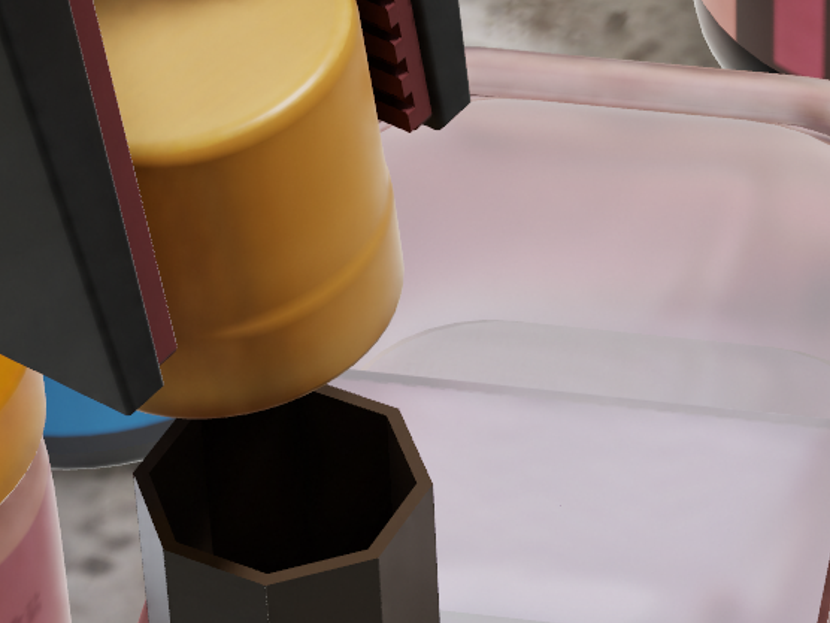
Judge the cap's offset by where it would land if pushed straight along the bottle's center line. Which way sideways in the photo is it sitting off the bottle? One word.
left
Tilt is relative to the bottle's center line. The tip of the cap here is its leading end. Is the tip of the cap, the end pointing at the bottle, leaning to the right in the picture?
Yes
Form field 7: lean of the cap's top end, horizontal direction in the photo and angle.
Left, 6°
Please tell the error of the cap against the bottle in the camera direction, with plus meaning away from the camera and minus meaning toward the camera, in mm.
+3 mm
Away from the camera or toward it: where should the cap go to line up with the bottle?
Toward it
